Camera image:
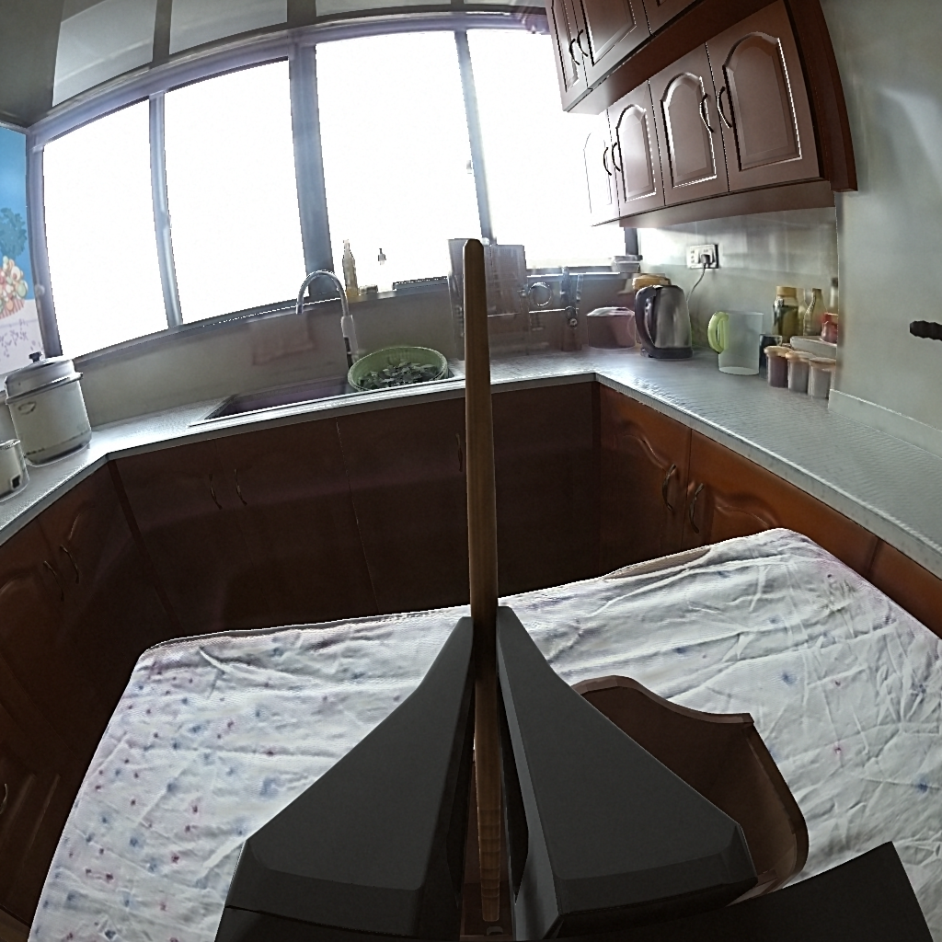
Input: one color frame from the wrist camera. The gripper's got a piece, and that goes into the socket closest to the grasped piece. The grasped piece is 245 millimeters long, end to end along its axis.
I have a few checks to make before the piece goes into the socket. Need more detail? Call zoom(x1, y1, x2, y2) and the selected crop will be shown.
zoom(450, 842, 550, 942)
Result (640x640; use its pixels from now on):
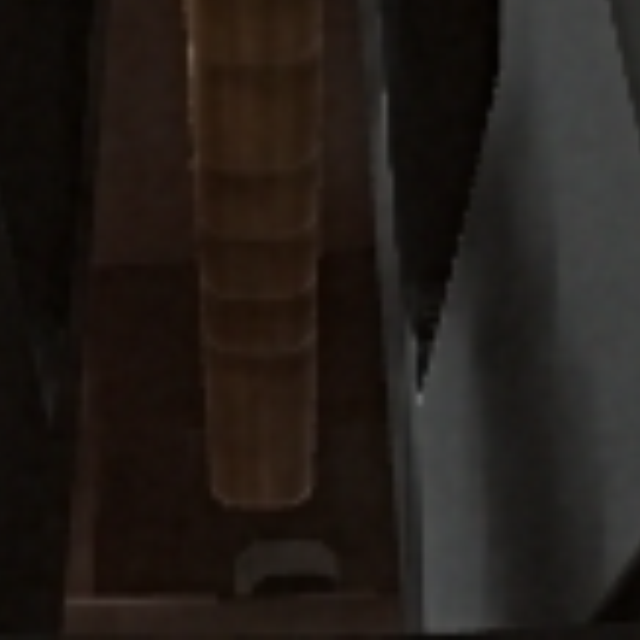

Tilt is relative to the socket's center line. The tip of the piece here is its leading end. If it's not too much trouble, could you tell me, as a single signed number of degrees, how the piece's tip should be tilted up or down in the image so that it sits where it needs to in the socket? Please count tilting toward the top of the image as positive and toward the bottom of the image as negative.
+8°

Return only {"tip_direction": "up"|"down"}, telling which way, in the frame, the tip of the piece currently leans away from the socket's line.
{"tip_direction": "down"}

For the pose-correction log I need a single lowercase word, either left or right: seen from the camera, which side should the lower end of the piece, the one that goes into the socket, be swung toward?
right

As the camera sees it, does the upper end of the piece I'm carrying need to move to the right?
No

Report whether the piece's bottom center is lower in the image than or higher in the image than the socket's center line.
Higher

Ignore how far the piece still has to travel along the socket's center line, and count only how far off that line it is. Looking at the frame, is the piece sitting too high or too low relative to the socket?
Too high

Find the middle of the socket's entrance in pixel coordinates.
(286,583)

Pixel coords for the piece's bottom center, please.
(261,469)

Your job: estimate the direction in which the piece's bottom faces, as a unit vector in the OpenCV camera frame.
[0.03, 0.97, 0.25]

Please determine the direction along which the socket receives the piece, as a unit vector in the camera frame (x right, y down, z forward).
[0.10, 0.92, 0.38]

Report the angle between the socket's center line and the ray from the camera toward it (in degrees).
13°

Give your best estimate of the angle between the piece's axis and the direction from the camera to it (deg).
22°

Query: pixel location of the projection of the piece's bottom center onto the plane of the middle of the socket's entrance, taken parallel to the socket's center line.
(292,565)
